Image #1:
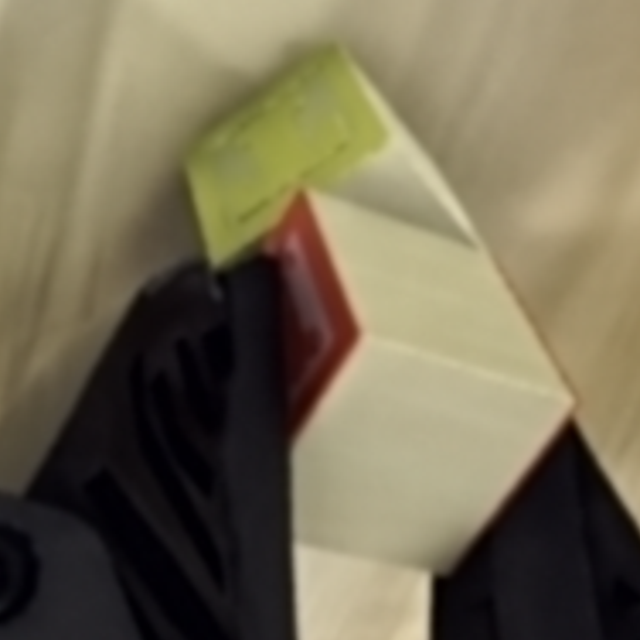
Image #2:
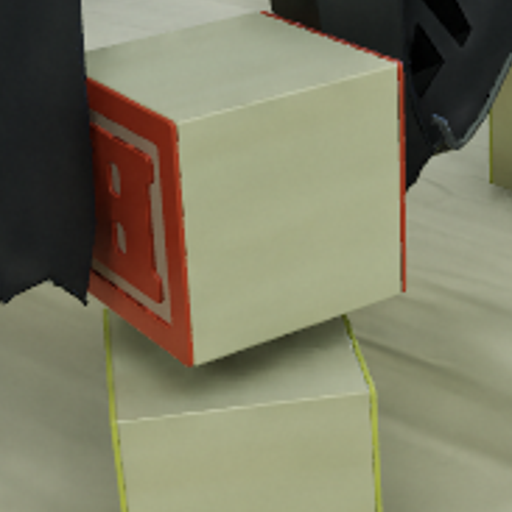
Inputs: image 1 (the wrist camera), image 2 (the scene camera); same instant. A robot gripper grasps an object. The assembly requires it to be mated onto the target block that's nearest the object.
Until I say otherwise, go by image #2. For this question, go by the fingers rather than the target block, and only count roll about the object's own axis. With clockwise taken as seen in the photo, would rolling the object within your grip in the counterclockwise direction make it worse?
Yes
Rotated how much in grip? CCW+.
+7.8°
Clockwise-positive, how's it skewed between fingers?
-7.8°
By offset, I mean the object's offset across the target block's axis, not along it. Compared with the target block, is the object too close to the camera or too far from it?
Too far
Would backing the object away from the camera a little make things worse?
Yes
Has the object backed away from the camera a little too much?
Yes
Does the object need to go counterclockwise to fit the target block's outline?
No
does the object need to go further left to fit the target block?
yes
